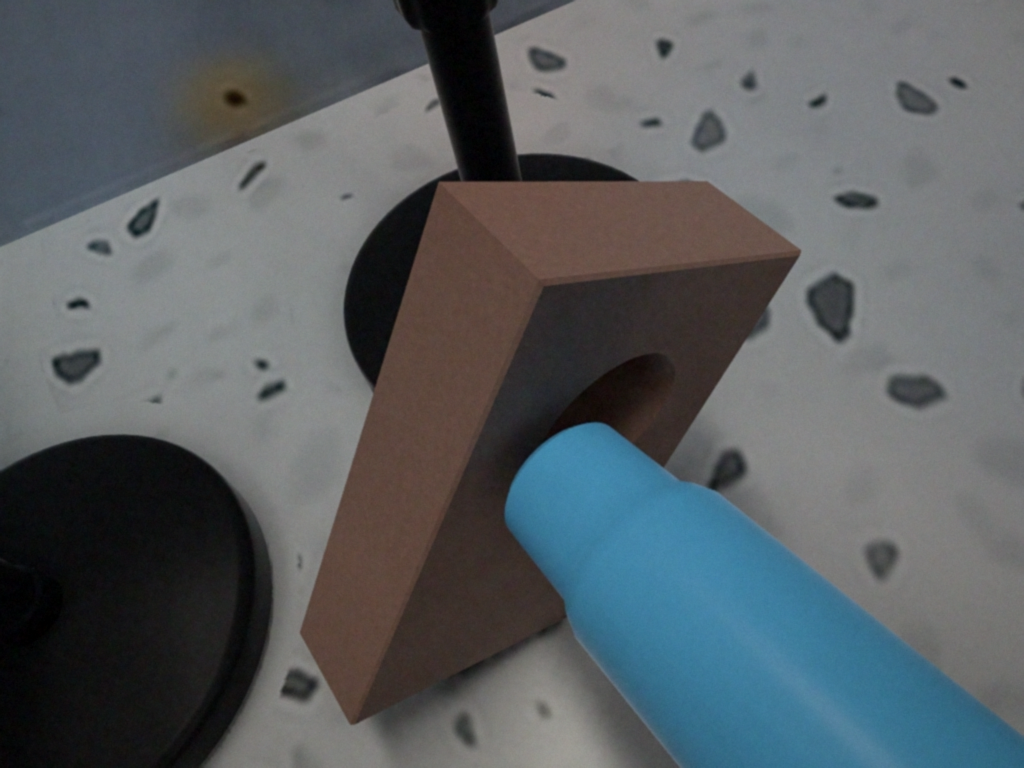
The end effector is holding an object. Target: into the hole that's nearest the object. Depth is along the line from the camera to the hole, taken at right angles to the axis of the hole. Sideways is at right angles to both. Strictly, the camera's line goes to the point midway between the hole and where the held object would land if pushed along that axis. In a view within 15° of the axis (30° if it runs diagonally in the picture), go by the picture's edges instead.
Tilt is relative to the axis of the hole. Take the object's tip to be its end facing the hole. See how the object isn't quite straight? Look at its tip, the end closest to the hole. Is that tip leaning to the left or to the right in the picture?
Left
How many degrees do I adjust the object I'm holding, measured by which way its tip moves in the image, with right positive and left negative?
4°
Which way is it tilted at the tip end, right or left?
left
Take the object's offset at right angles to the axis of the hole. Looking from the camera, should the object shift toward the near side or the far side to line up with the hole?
Far side
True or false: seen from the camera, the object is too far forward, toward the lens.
True
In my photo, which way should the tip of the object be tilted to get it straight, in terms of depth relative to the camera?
Toward the camera
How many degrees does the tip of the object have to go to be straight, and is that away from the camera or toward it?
7°, toward the camera
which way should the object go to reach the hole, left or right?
right
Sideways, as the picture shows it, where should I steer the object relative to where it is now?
Further right
